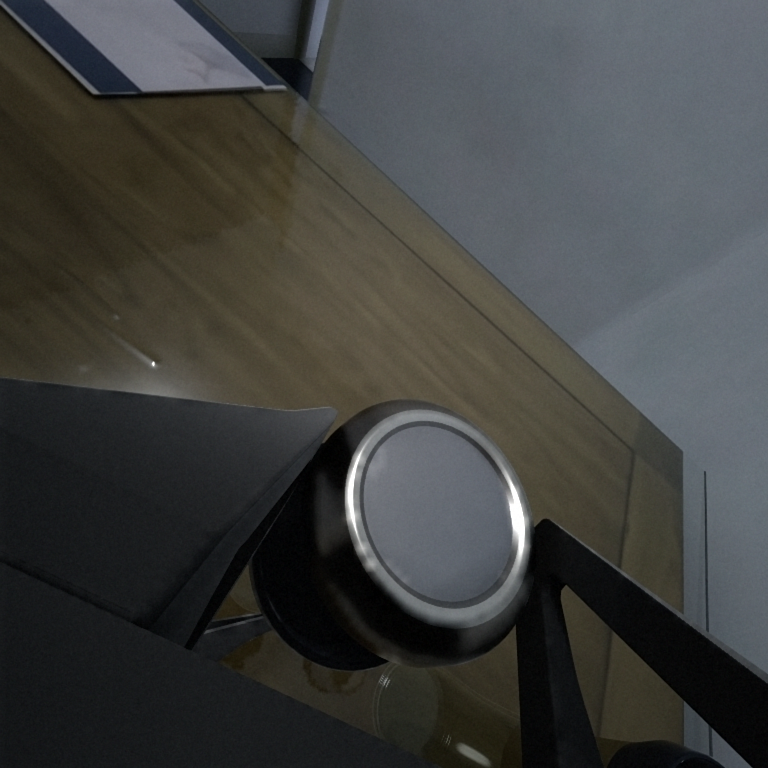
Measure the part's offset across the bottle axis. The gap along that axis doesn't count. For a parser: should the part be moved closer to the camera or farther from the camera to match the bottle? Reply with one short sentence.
It should be moved closer to the camera.
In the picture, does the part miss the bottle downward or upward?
It misses upward in the picture.
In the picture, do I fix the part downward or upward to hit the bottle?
Fix it downward in the picture.
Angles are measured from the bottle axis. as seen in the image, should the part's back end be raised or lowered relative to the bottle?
it should be lowered.
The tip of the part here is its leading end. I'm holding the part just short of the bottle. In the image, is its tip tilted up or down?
Down
